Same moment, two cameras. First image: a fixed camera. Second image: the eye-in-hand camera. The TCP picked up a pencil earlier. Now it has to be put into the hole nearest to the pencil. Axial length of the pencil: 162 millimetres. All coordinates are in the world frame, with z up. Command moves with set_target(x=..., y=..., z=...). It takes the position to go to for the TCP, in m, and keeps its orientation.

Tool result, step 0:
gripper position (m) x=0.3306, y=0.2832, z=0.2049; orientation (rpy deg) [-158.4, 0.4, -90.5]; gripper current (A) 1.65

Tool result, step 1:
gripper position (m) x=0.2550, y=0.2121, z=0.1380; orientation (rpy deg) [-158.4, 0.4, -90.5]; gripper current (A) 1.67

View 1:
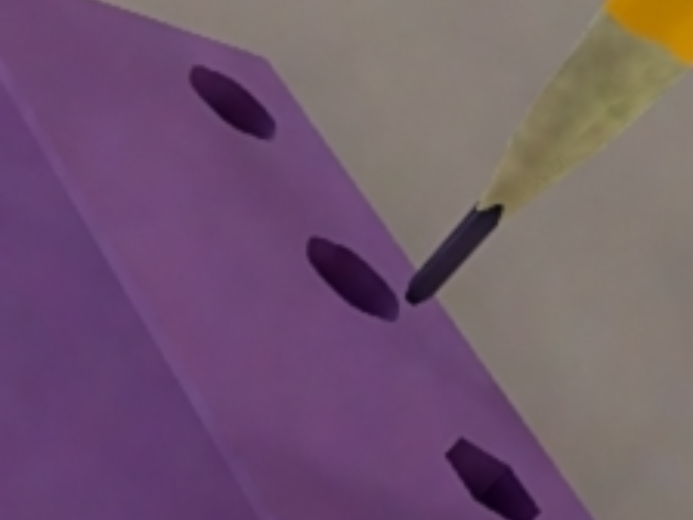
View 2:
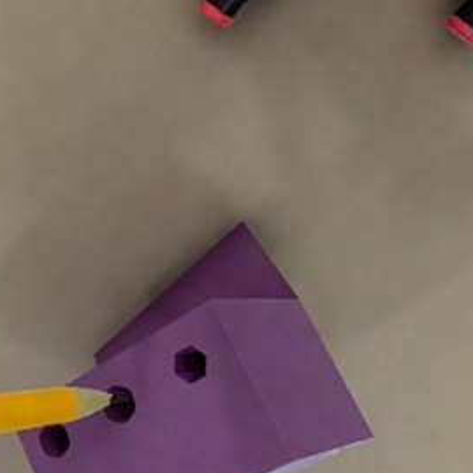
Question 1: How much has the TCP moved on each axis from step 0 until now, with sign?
x=-0.0756, y=-0.0711, z=-0.0669

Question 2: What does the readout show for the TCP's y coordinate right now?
0.2121 m

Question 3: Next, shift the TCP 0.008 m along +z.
set_target(x=0.2550, y=0.2121, z=0.1460)
